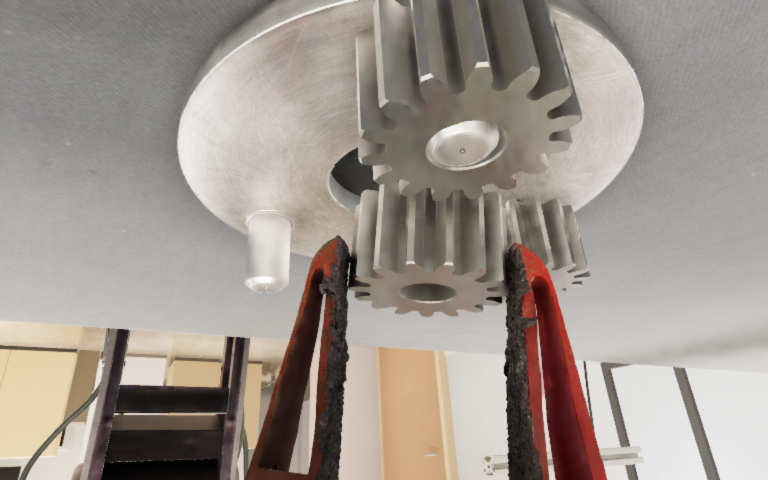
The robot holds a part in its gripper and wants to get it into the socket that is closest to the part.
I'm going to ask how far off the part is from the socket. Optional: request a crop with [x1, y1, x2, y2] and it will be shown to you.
[280, 0, 620, 340]
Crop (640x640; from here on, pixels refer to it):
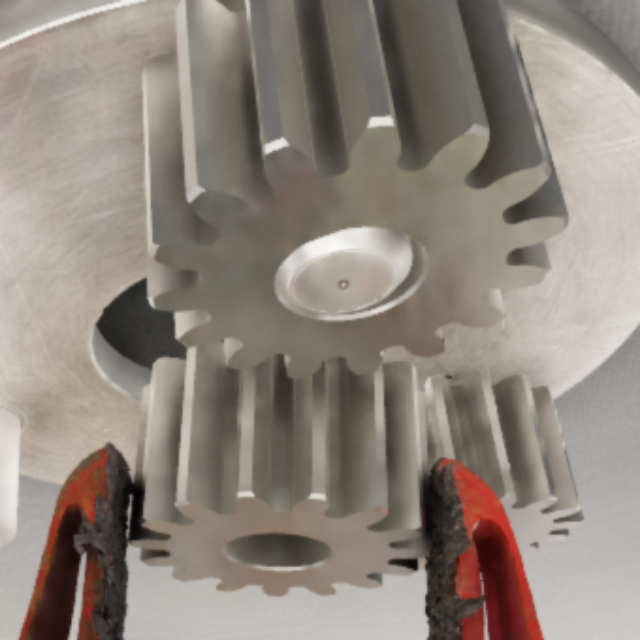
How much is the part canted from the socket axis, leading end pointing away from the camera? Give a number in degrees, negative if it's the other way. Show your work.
Leading end at (281, 398)
20 mm back along its center line: (278, 519)
If it were straight, that would be at (294, 520)
The difference has a component of 1.3 px closer to the camera
At about 2.39 px/mm, that's 1.3 / 2.39 = 0.5 mm
Its back end leans asin(0.5 / 20) = 1° that way, so its leading end points farther from the camera
=> 1
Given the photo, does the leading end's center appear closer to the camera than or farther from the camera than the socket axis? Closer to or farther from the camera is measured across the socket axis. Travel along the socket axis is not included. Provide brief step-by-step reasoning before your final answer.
Leading end at (281, 398), socket at (240, 346)
Gap along the axis ≈ 15.6 mm
Pushed straight in, it lands at (272, 313)
Its miss has a component of 29.9 px closer to the camera
Scale that way ≈ 3.26 px/mm
Offset = 29.9 / 3.26 = 9.2 mm
=> closer
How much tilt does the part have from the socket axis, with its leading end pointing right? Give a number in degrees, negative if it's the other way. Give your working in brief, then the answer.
Leading end at (281, 398)
20 mm back along its center line: (278, 519)
If it were straight, that would be at (294, 520)
The difference has a component of 15.2 px left
At about 6.97 px/mm, that's 15.2 / 6.97 = 2.2 mm
Its back end leans asin(2.2 / 20) = 6° that way, so its leading end points right
=> 6
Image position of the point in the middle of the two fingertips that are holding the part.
(278, 475)
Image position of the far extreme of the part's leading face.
(284, 457)
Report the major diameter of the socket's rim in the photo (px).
298 px
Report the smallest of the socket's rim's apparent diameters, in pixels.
158 px
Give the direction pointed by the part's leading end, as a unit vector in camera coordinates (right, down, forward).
[0.06, -0.90, 0.43]
